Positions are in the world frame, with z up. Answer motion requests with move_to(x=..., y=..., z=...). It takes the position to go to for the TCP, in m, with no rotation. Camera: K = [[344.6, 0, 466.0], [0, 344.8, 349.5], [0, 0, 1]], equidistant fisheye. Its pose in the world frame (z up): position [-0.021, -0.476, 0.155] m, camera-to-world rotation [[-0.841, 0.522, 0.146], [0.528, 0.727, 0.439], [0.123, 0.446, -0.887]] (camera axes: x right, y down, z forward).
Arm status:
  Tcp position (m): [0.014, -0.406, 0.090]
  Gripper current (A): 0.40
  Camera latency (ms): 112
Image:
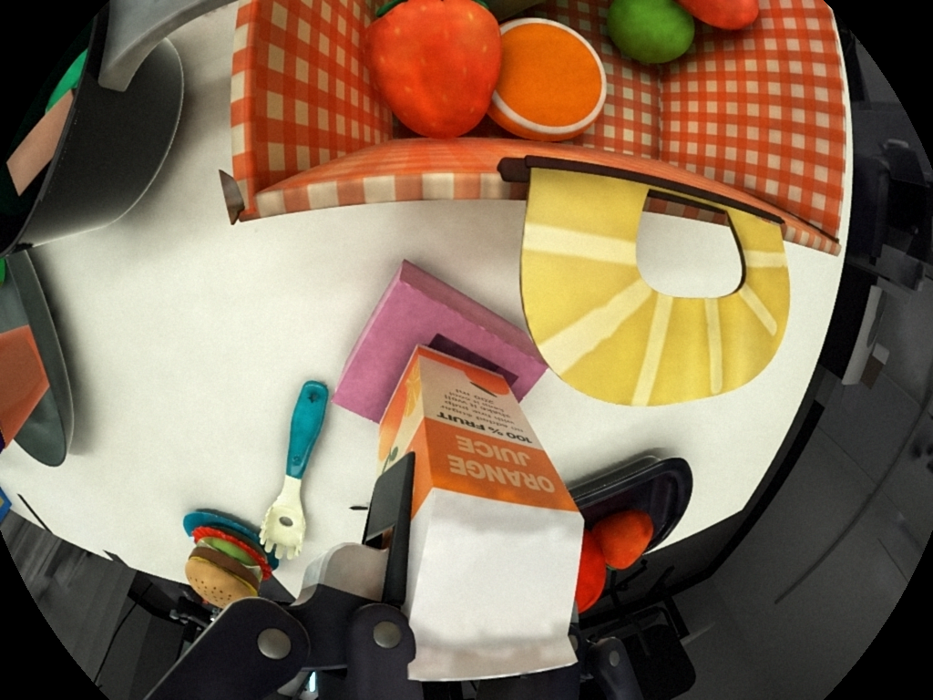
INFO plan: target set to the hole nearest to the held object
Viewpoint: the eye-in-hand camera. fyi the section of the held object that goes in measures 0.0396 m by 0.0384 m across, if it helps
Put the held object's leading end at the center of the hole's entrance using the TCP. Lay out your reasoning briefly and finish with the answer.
Now at [0.014, -0.406, 0.090]
Move by [-0.005, 0.002, -0.003]
x: 0.014 - 0.005 = 0.009
y: -0.406 + 0.002 = -0.404
z: 0.090 - 0.003 = 0.087
Final answer: move_to(x=0.009, y=-0.404, z=0.087)
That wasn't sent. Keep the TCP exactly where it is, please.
move_to(x=0.014, y=-0.406, z=0.090)
